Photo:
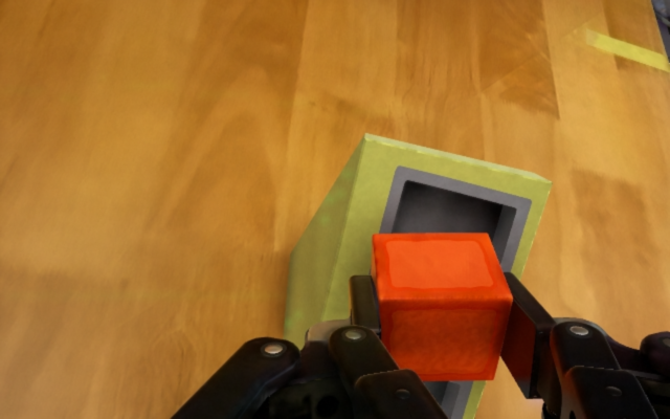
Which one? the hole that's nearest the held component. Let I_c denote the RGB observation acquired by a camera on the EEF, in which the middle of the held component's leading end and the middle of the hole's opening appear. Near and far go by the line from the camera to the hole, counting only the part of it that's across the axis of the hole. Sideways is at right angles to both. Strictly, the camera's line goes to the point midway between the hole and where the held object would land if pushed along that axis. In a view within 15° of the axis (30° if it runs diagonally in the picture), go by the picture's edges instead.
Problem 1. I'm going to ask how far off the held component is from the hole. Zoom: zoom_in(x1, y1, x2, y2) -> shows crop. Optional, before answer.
zoom_in(170, 49, 540, 419)
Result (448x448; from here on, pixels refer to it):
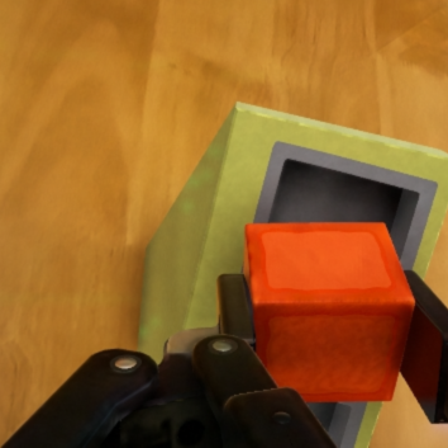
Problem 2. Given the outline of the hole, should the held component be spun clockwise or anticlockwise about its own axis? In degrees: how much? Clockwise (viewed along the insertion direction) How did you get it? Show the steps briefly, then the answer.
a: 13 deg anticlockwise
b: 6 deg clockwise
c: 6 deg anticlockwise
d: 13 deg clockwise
Across its leading end, its midline runs from (242, 274) to (374, 271)
Matched to the hole, that would run from (244, 263) to (370, 282)
So it's rolled about 13° anticlockwise
Answer: d
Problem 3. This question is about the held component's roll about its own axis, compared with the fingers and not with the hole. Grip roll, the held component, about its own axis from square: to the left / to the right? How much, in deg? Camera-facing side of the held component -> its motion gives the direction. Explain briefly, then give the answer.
Across its leading end, its midline runs from (242, 274) to (374, 271)
Square in the fingers, that would run from (242, 274) to (374, 272)
So it's rolled about 1° to the left
Answer: 1 deg left
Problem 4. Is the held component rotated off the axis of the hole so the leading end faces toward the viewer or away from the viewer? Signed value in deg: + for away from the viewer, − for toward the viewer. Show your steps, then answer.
Leading end at (308, 273)
20 mm back along its center line: (321, 329)
If it were straight, that would be at (316, 301)
The difference has a component of 30.9 px away from the viewer
At about 3.76 px/mm, that's 30.9 / 3.76 = 8.2 mm
Its tail end leans asin(8.2 / 20) = 24° that way, so its leading end points toward the viewer
Answer: -24
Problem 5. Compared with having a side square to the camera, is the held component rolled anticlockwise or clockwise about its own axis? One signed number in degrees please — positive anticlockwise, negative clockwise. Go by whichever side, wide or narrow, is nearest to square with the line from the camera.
-14
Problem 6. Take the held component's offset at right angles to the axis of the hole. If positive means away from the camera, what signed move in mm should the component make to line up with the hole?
-0.8 mm
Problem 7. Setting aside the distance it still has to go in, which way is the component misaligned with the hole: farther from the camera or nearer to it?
Farther
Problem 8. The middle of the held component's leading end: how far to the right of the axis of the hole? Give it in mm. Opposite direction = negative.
-10.0
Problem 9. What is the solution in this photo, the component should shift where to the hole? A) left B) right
B
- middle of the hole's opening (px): (334, 240)
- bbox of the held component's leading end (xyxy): [240, 219, 385, 321]
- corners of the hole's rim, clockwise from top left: (284, 157), (422, 190), (381, 319), (250, 288)
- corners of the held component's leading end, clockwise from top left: (244, 222), (385, 219), (365, 318), (240, 321)
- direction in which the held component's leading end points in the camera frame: [-0.02, -0.60, 0.80]
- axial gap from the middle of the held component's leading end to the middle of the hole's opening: 16.6 mm
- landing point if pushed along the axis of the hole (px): (303, 254)
